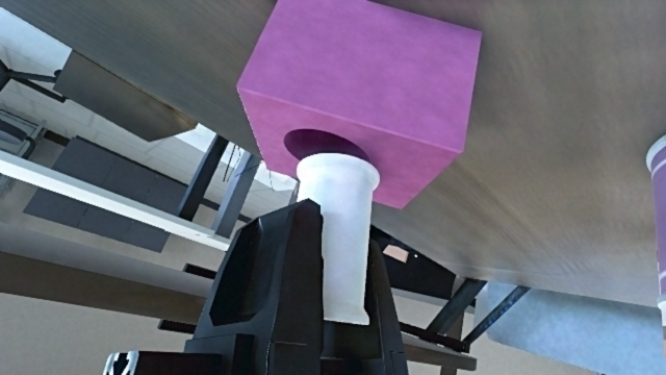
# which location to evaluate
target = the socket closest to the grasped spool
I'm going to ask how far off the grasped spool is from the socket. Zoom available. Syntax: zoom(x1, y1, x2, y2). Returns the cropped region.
zoom(220, 70, 480, 330)
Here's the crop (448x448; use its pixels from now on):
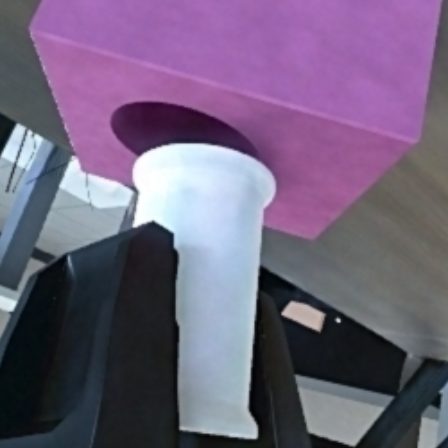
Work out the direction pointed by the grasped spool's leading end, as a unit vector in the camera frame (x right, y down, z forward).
[0.12, -0.90, 0.41]
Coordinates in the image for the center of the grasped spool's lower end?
[204, 179]
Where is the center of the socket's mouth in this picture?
[184, 146]
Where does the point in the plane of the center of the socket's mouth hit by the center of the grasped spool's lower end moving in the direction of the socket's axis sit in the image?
[211, 155]
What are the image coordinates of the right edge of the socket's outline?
[258, 170]
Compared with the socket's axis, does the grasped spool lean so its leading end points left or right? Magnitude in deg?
8° left
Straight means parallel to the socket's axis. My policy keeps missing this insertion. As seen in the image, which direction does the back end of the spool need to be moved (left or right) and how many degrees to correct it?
Left, 8 degrees
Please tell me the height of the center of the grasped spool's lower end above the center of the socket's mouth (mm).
6
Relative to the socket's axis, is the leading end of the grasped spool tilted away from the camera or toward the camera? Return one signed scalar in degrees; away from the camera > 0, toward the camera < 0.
5
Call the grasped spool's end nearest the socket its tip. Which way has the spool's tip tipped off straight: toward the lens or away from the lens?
Away from the lens, by 5°.
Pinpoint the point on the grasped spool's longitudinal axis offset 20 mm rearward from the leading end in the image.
[191, 271]
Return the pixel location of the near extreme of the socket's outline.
[194, 109]
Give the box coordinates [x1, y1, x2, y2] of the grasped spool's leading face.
[133, 142, 275, 209]
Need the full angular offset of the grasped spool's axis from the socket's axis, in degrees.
10
